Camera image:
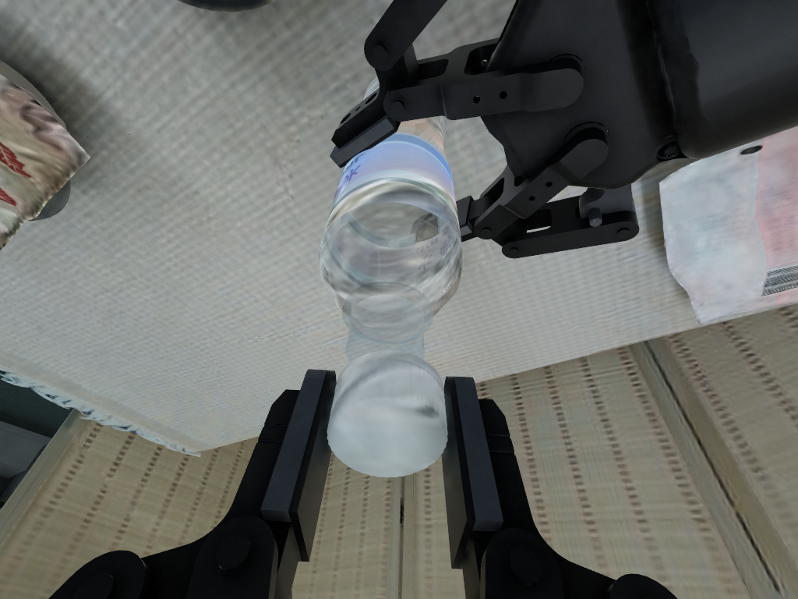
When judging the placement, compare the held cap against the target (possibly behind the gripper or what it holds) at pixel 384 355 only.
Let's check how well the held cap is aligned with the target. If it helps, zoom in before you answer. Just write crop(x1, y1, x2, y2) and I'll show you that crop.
crop(290, 260, 500, 470)
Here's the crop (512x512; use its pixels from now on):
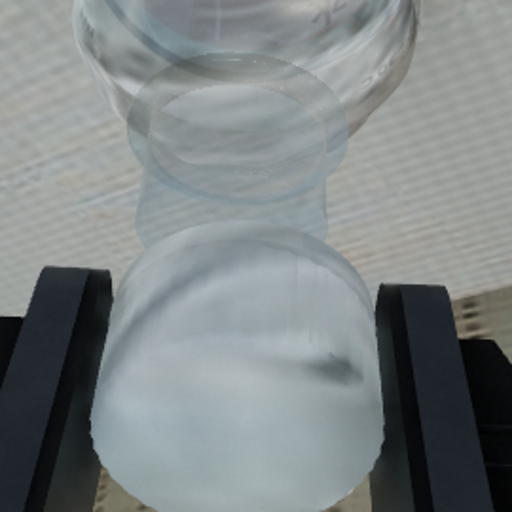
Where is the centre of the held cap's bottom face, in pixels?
(243, 324)
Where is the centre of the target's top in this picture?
(230, 231)
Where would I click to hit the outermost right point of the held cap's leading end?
(375, 331)
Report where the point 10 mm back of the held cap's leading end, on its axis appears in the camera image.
(240, 393)
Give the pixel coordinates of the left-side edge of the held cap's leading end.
(109, 317)
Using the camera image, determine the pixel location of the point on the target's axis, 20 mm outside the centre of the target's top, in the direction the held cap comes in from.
(219, 376)
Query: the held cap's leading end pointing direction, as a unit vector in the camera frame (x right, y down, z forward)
[0.01, -0.52, 0.86]
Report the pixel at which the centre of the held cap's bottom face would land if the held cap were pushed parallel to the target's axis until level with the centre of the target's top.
(249, 219)
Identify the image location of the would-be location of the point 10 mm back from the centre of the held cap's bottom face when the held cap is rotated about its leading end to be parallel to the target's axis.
(238, 407)
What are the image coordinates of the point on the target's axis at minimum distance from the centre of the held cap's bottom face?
(222, 335)
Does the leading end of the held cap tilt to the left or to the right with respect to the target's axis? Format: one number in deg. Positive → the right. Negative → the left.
-1
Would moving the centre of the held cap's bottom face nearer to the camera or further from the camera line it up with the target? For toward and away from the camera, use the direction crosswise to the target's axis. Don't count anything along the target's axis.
Further
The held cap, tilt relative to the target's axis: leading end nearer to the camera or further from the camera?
Further
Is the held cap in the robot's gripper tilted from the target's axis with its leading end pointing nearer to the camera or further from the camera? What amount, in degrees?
Further, 15°
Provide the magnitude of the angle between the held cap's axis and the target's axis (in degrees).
15°
